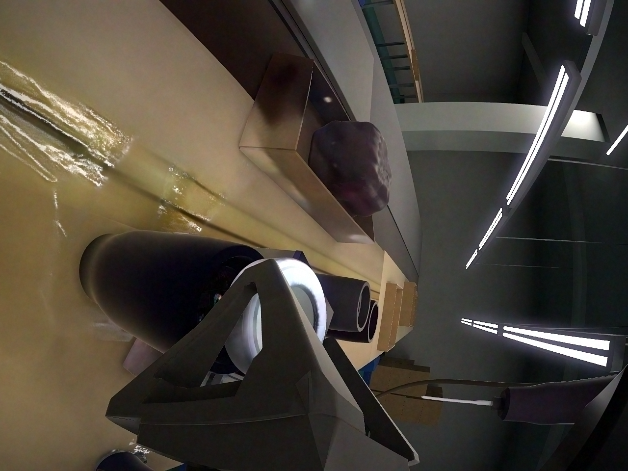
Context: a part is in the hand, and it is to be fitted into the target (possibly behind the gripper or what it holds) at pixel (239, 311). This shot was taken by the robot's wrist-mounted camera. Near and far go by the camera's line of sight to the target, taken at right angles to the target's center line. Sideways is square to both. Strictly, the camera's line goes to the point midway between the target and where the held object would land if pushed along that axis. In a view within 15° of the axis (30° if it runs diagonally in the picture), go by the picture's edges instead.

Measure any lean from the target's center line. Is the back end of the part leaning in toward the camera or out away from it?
toward
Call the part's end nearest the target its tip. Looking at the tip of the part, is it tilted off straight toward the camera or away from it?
Away
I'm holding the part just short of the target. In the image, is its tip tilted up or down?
Down
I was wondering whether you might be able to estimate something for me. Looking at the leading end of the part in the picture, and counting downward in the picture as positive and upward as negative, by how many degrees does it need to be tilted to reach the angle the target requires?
-5°
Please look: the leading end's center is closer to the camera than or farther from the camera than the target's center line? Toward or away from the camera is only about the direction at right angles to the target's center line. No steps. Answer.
Closer
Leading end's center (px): [270, 319]
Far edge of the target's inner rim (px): [268, 319]
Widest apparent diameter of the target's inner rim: 110 px
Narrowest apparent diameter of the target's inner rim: 70 px
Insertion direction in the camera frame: [-0.90, -0.05, 0.43]
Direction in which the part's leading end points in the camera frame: [-0.83, 0.10, 0.55]
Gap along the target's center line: 24 mm
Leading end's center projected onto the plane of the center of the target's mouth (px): [233, 309]
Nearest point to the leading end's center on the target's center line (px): [276, 320]
